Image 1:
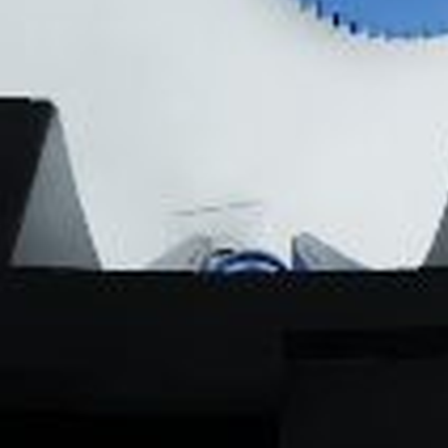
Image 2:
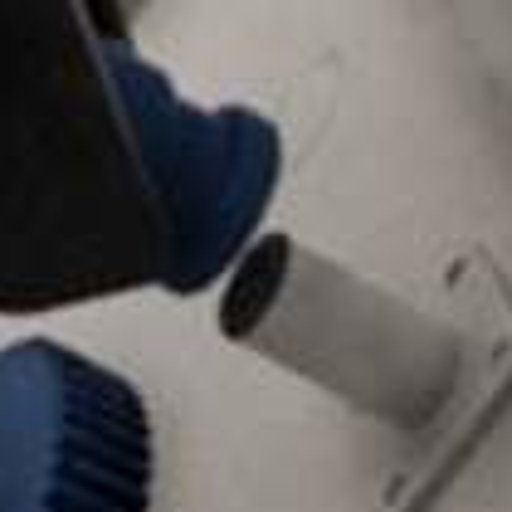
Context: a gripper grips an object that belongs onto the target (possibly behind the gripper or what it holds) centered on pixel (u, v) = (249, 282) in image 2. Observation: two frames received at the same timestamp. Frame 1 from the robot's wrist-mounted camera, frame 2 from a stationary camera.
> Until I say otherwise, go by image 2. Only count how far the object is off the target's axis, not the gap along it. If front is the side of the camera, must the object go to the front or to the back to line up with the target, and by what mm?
To the front, 2.3 mm.

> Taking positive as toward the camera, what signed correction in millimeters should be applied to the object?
+2.3 mm

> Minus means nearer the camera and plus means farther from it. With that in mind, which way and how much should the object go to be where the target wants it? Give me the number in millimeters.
-2.3 mm

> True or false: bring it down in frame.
True
